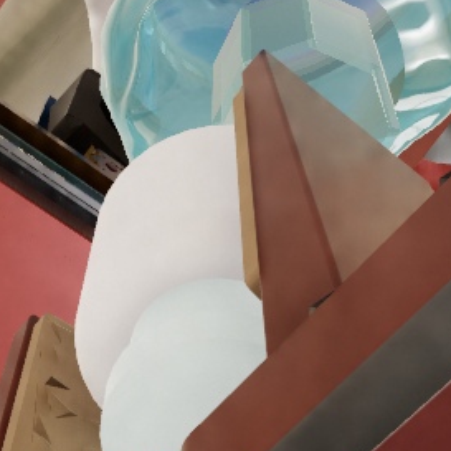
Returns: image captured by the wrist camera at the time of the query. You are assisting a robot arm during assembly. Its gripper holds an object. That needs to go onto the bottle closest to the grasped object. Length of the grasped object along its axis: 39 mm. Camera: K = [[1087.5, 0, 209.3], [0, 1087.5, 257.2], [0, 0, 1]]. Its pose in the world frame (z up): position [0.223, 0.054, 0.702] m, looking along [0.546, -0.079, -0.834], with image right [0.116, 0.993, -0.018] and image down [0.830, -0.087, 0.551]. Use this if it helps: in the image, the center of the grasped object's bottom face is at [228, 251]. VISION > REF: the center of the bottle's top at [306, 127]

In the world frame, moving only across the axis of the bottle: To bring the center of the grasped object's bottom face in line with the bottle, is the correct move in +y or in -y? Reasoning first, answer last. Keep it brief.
Move right ≈ 10.6 mm, along [0.03, 1.00, 0.00]
Move away from the camera ≈ -1.0 mm, along [1.00, -0.03, 0.00]
y: 10.6 × 1.0 + -1.0 × -0.03 = 10.6 mm
Answer: +y
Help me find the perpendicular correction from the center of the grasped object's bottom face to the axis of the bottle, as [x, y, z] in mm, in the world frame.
[-0.6, 10.6, 0.0]
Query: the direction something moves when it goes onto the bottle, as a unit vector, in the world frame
[0.00, 0.00, -1.00]
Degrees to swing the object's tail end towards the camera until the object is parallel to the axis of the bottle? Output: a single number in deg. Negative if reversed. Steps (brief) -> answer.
Leading end at [228, 251]
20 mm back along its center line: [229, 344]
If it were straight, that would be at [228, 360]
The difference has a component of 15.5 px towards the camera
At about 7.92 px/mm, that's 15.5 / 7.92 = 2.0 mm
Its tail end leans asin(2.0 / 20) = 6° that way, so its leading end points away from the camera
Answer: -6
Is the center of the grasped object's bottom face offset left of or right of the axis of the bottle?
Left
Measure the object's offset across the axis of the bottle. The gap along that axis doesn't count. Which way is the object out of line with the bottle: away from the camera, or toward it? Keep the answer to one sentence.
It is out of line away from the camera.
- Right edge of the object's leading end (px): [363, 242]
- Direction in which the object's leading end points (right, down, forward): [0.01, -0.47, 0.88]
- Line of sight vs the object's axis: 27 degrees
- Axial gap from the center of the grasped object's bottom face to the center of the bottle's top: 28.2 mm
